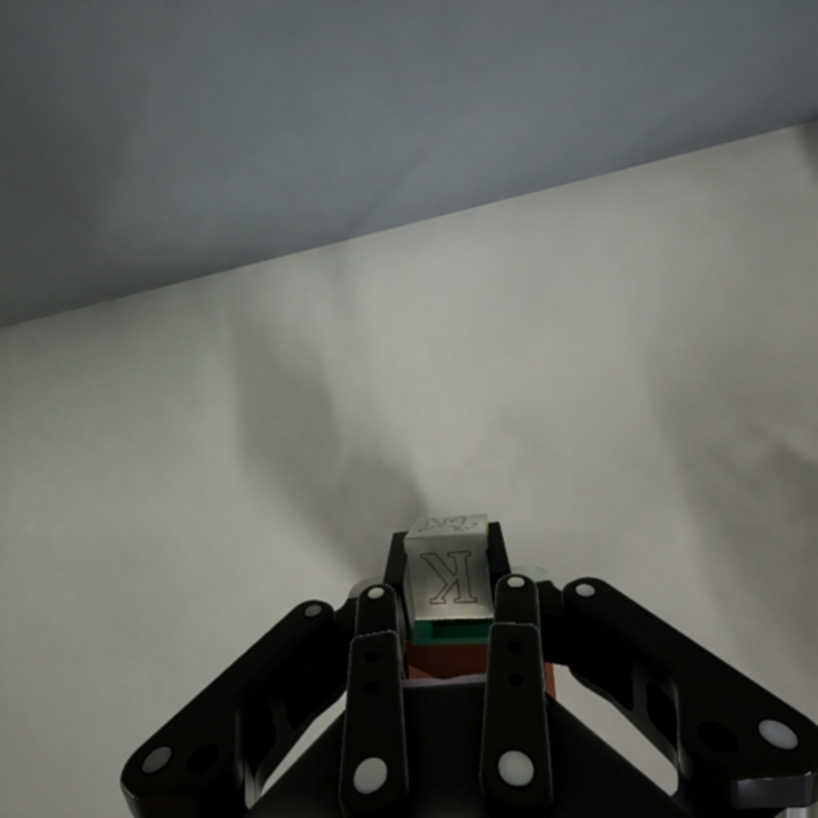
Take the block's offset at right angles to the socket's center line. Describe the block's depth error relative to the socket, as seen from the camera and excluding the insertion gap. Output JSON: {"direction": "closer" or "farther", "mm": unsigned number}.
{"direction": "closer", "mm": 10}

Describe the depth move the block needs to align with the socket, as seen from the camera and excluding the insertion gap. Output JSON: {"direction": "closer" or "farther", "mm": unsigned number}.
{"direction": "farther", "mm": 10}

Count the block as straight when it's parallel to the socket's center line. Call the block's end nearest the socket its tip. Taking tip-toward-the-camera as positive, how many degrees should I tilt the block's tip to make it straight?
-12 degrees

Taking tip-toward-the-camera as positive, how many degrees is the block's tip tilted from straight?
12 degrees

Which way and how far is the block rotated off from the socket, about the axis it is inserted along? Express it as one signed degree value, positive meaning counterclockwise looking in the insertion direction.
-3°

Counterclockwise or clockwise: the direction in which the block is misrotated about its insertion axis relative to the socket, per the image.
clockwise
